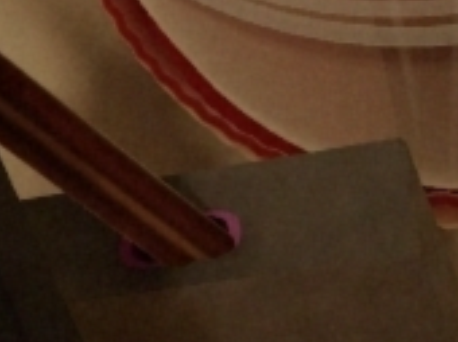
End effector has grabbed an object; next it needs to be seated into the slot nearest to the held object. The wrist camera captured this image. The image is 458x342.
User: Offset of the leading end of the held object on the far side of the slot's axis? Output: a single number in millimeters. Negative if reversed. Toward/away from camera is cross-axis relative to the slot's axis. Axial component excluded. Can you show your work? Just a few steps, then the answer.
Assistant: Leading end at [198, 250], slot at [179, 239]
Gap along the axis ≈ 1.2 mm
Pushed straight in, it lands at [202, 259]
Its miss has a component of 28.5 px towards the camera
Scale that way ≈ 10.84 px/mm
Offset = 28.5 / 10.84 = 2.6 mm
Final answer: -2.6
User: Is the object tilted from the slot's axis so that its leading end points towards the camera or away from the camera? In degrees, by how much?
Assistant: Away, 6 degrees
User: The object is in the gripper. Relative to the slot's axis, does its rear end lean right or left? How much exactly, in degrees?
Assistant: Left, 14 degrees
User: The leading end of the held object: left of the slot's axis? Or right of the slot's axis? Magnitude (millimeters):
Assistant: Right, 0.9 mm
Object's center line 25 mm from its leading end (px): [31, 124]
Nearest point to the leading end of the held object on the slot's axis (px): [174, 230]
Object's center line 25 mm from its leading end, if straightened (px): [93, 49]
